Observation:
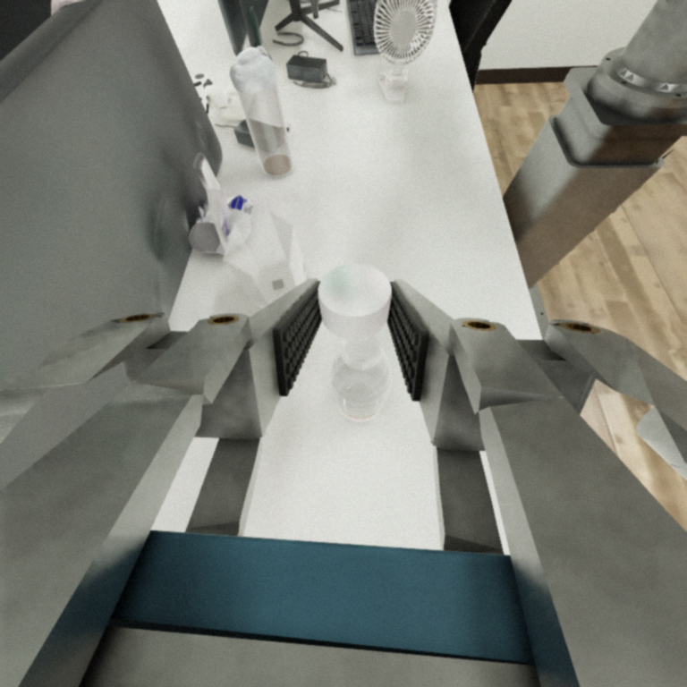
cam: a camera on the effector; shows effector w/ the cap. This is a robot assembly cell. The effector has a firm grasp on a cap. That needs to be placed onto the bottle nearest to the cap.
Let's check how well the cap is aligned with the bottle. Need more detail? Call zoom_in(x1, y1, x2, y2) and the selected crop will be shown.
zoom_in(290, 270, 420, 400)
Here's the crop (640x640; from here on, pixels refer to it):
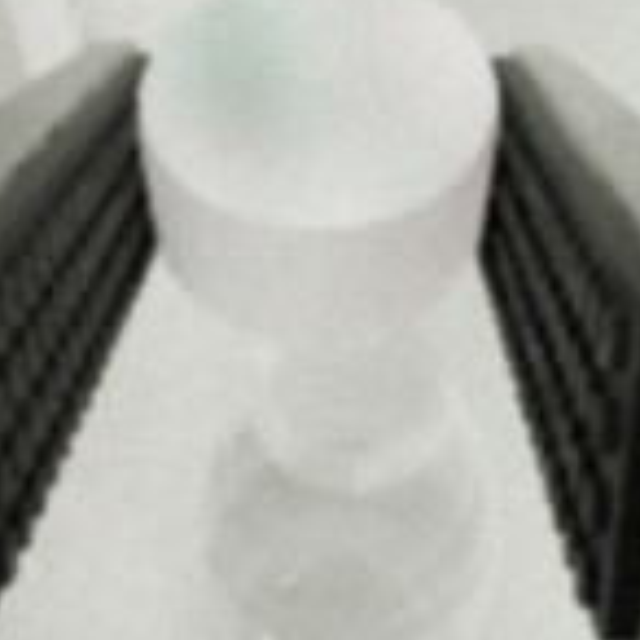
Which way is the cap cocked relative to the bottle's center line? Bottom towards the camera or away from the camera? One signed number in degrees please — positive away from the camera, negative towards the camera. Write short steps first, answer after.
If it were straight, the cap would be seen about 29° from end-on
It's seen about 39° from end-on
Its rear end leans 39 - 29 = 10° away from the camera, so its bottom points towards the camera
Answer: -10
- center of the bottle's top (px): (352,359)
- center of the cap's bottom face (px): (317,218)
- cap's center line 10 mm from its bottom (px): (317,152)
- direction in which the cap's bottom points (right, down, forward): [0.03, 0.54, 0.84]
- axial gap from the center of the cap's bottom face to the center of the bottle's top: 36.6 mm
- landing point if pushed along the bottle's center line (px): (317,357)
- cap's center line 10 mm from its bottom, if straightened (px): (317,167)
